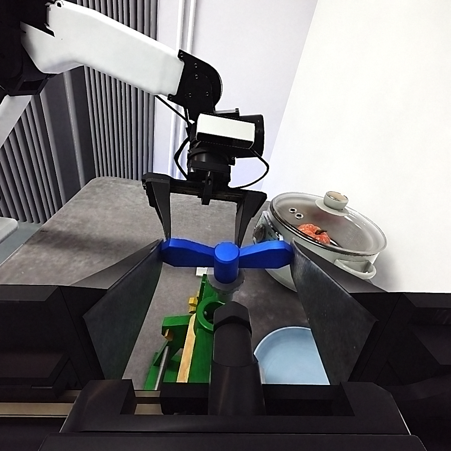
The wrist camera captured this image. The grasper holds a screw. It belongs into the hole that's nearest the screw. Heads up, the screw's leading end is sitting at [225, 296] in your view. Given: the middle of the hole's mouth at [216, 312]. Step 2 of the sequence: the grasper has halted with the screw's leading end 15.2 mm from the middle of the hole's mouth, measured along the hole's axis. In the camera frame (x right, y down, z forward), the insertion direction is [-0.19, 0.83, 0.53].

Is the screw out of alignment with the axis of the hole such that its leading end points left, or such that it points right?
Right
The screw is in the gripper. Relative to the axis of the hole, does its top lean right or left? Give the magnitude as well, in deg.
6.7 degrees left
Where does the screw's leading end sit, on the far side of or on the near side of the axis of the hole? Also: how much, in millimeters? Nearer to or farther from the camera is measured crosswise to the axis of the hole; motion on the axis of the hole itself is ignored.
3.3 mm to the far side
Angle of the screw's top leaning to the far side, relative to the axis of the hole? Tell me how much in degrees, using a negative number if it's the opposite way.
-15.6
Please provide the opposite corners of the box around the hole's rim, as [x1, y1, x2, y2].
[203, 301, 229, 324]
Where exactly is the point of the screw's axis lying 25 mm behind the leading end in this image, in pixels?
[225, 277]
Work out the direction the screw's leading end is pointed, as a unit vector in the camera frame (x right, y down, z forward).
[-0.02, 0.69, 0.72]
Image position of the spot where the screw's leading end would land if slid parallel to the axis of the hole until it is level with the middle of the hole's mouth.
[221, 309]
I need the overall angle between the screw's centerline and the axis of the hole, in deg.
16.9
